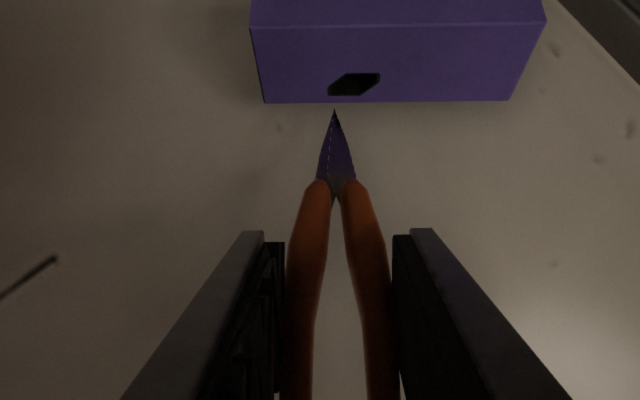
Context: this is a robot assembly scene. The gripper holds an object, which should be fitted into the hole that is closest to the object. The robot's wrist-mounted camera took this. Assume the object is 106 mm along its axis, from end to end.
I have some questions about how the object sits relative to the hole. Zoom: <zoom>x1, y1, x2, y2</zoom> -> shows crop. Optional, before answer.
<zoom>250, 10, 460, 220</zoom>
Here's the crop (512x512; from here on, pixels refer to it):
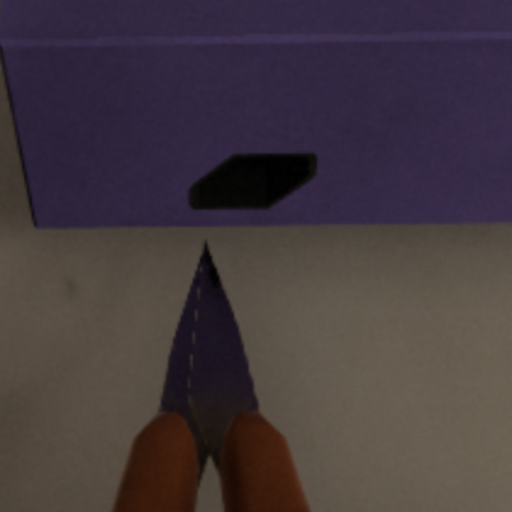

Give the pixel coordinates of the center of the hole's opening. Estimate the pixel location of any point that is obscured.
(251, 182)

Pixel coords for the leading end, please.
(204, 245)

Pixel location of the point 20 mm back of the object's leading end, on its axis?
(207, 385)

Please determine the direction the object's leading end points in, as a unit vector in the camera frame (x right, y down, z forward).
[0.00, -0.75, 0.66]

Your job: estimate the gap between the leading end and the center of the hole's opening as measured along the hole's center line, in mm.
3.6

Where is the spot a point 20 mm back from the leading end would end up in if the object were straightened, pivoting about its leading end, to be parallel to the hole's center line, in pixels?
(205, 417)

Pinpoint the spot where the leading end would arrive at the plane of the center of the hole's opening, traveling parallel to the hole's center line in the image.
(204, 217)

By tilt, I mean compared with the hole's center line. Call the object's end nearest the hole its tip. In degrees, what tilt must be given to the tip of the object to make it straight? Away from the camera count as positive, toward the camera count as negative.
-14°

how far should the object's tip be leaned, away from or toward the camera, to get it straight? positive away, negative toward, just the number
-14°

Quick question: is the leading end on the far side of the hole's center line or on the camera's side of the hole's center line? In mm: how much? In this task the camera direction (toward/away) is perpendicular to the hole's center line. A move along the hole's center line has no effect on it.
5.2 mm to the far side

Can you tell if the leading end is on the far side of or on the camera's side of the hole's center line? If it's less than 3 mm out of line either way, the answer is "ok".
far side

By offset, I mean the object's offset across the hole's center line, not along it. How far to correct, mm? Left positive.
-4.8 mm

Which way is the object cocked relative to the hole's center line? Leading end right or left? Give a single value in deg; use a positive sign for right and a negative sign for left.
-1
